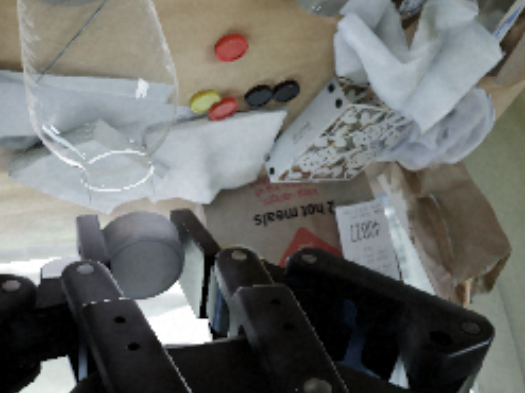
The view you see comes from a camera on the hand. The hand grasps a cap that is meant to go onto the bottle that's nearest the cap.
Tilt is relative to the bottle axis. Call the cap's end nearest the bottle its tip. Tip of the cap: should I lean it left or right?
Right.
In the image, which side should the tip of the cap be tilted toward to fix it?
Right
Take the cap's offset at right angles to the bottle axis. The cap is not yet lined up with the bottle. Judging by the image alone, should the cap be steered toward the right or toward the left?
Toward the left
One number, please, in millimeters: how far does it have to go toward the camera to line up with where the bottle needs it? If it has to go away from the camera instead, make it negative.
-7.1 mm
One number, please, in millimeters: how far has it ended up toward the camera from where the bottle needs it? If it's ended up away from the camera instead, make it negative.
+7.1 mm
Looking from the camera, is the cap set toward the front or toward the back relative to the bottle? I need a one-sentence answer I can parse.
It is set toward the front.
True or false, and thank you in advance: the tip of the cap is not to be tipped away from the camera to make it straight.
True
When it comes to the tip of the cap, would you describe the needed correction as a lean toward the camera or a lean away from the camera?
Toward
